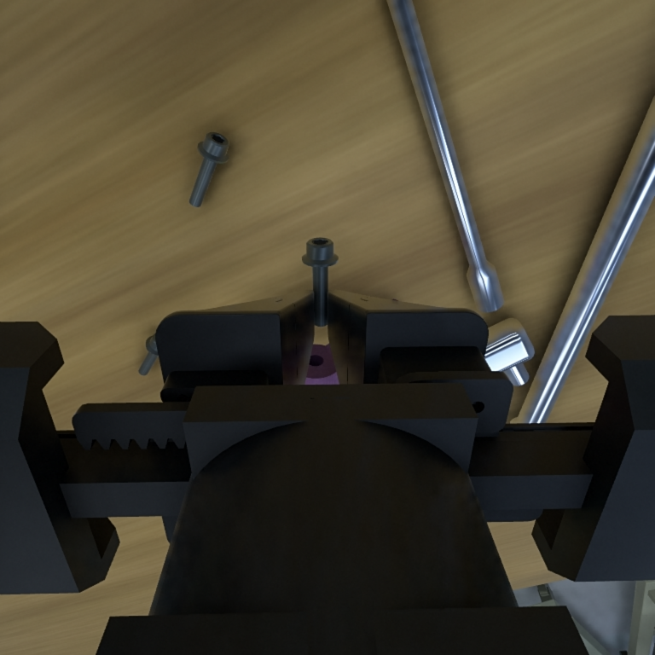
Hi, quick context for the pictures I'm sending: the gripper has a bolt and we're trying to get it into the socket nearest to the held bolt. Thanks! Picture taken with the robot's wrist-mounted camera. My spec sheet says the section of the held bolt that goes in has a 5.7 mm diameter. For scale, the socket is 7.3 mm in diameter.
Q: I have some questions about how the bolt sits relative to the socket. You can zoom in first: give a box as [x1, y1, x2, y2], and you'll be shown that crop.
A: [210, 200, 420, 410]
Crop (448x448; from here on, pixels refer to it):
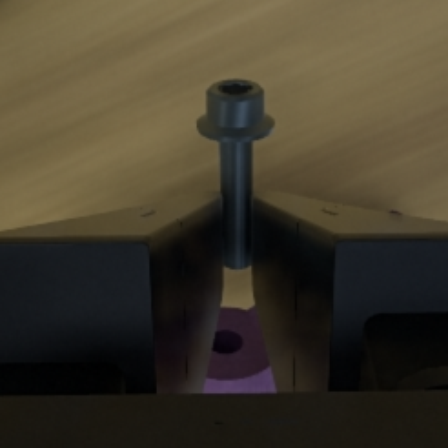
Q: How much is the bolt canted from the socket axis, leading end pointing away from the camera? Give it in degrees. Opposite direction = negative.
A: -6
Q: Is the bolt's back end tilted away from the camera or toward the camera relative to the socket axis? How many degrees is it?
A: away, 6°
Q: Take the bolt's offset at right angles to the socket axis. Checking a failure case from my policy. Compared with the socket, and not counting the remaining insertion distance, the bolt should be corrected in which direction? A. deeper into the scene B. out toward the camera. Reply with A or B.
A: A
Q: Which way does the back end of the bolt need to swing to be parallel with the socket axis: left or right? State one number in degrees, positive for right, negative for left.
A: 2
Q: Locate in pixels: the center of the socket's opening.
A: (225, 341)
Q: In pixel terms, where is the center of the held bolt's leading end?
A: (237, 262)
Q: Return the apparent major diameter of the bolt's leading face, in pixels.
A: 30 px
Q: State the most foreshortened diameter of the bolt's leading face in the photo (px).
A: 15 px
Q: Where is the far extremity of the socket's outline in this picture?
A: (225, 329)
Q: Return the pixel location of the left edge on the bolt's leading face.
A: (222, 262)
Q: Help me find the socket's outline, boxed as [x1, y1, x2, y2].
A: [206, 330, 243, 354]
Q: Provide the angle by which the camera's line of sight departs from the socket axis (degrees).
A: 49°
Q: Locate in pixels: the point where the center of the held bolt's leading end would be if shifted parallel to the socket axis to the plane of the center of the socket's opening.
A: (234, 365)
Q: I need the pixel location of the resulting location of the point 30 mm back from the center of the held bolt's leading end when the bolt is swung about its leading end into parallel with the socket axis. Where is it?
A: (242, 114)
